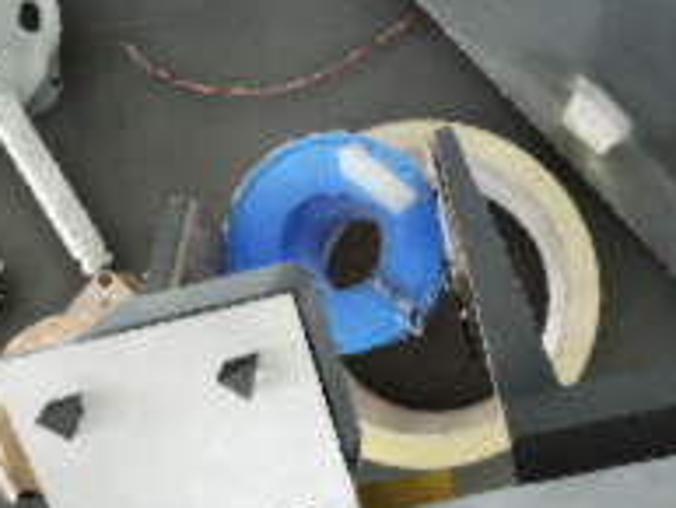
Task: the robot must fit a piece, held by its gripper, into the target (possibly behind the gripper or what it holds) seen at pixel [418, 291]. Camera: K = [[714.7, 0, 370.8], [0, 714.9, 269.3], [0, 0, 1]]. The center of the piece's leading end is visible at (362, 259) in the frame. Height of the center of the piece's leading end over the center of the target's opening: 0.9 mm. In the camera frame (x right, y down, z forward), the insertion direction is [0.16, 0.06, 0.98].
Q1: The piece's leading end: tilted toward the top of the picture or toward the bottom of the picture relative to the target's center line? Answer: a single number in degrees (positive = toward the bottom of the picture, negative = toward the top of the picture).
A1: +1
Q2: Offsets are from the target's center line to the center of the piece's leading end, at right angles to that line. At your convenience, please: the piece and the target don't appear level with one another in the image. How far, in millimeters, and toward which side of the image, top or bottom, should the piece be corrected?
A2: Toward the bottom, 9.1 mm
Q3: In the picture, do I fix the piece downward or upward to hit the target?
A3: Fix it downward in the picture.
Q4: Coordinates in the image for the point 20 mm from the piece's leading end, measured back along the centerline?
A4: (350, 252)
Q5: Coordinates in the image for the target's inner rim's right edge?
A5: (566, 291)
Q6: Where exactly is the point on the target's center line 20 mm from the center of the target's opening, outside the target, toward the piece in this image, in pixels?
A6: (410, 289)
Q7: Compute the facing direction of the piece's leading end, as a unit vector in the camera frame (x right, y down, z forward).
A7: [0.15, 0.07, 0.99]
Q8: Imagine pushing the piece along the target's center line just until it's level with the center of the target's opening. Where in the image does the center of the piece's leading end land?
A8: (363, 259)
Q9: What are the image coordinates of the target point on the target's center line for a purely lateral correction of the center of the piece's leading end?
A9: (418, 291)
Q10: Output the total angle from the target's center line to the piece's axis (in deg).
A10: 1
